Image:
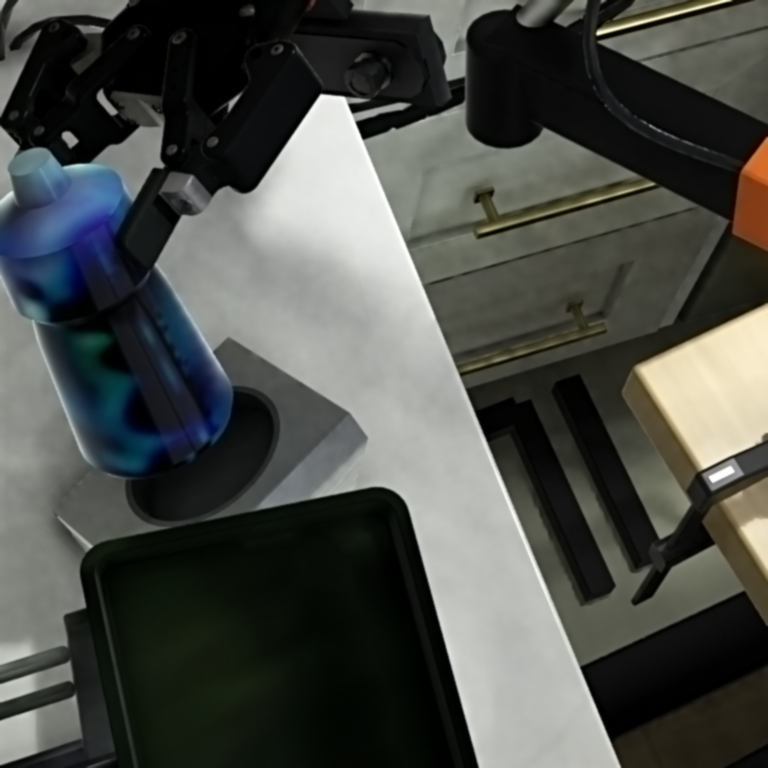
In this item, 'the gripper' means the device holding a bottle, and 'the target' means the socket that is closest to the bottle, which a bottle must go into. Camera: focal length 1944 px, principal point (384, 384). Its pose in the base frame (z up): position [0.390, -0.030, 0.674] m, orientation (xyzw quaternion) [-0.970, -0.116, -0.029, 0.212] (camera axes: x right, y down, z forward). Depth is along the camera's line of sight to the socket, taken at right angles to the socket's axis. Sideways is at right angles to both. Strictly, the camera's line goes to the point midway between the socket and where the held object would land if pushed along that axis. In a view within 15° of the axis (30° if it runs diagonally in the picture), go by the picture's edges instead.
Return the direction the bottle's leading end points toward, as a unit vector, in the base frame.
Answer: [0.45, -0.32, -0.83]

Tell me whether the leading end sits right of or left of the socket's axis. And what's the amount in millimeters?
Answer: Left, 6 mm

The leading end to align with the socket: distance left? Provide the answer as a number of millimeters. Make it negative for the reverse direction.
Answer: -6

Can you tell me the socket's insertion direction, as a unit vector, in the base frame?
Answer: [0.58, -0.19, -0.79]

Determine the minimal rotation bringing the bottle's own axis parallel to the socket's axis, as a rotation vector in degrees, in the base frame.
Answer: [5, -7, 6]

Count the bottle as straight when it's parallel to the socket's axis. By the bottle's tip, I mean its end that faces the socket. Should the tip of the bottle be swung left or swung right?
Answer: It should be swung right.

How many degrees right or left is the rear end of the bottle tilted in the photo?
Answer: 10° right.

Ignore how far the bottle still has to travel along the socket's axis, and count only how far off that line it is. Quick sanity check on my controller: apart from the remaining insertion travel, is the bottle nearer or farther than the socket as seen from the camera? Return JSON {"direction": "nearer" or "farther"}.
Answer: {"direction": "farther"}

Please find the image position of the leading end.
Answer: (160, 425)

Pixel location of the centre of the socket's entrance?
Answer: (201, 454)

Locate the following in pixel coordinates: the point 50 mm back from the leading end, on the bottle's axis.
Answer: (118, 341)

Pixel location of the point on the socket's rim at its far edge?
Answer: (169, 416)

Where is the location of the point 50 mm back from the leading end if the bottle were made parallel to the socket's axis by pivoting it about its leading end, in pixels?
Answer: (100, 353)

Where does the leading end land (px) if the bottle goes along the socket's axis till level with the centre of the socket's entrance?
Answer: (185, 455)
